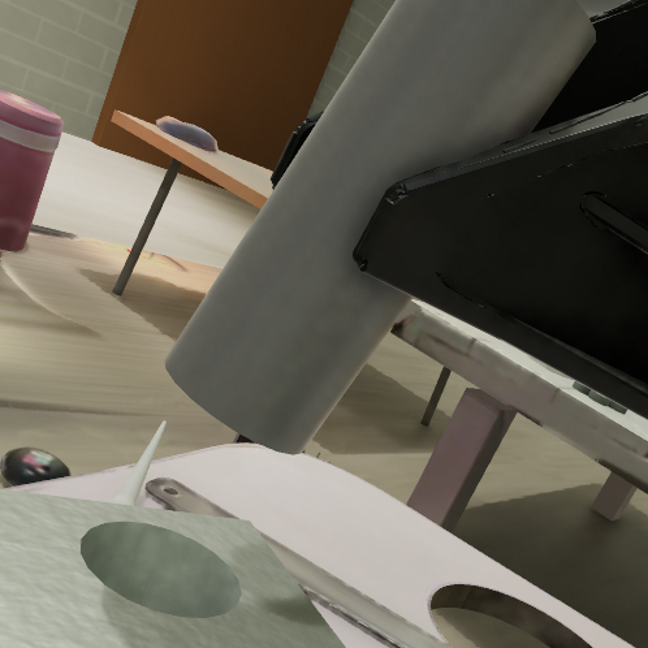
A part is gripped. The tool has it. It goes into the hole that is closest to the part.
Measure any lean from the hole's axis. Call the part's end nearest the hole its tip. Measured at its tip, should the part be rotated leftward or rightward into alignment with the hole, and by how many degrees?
Rightward, 11°
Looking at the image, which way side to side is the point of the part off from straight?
Left
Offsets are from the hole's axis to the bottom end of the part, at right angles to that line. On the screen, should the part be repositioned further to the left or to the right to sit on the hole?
It should be repositioned further to the left.
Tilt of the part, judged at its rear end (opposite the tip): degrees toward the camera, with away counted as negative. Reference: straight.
-2°
